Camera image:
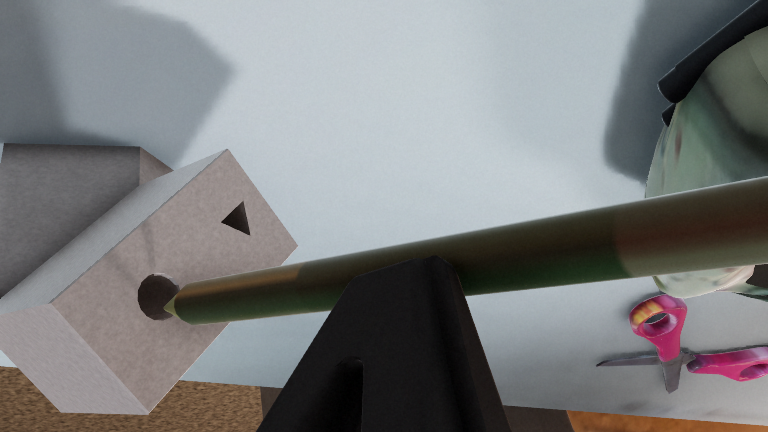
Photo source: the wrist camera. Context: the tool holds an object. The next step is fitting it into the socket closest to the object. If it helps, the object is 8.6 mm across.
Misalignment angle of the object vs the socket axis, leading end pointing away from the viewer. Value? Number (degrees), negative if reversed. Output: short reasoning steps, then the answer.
Leading end at (165, 308)
50 mm back along its center line: (322, 285)
If it were straight, that would be at (319, 281)
The difference has a component of 2.7 px away from the viewer
At about 4.64 px/mm, that's 2.7 / 4.64 = 0.6 mm
Its back end leans asin(0.6 / 50) = 1° that way, so its leading end points toward the viewer
Final answer: -1
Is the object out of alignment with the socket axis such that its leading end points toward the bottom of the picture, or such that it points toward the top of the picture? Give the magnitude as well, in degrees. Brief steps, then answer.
Leading end at (165, 308)
50 mm back along its center line: (322, 285)
If it were straight, that would be at (319, 281)
The difference has a component of 4.1 px toward the bottom of the picture
At about 6.13 px/mm, that's 4.1 / 6.13 = 0.7 mm
Its back end leans asin(0.7 / 50) = 1° that way, so its leading end points toward the top of the picture
Final answer: up, 1 deg
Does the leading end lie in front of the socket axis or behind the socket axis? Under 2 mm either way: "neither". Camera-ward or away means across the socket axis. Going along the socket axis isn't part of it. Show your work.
Leading end at (165, 308), socket at (159, 296)
Gap along the axis ≈ 2.5 mm
Pushed straight in, it lands at (159, 309)
Its miss has a component of 2.7 px toward the viewer
Scale that way ≈ 4.32 px/mm
Offset = 2.7 / 4.32 = 0.6 mm
Final answer: neither
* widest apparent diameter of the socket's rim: 48 px
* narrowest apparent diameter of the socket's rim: 43 px
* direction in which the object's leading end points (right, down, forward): [-0.72, 0.16, 0.68]
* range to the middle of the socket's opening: 16.4 cm
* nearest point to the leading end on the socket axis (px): (165, 295)
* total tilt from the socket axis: 1 deg
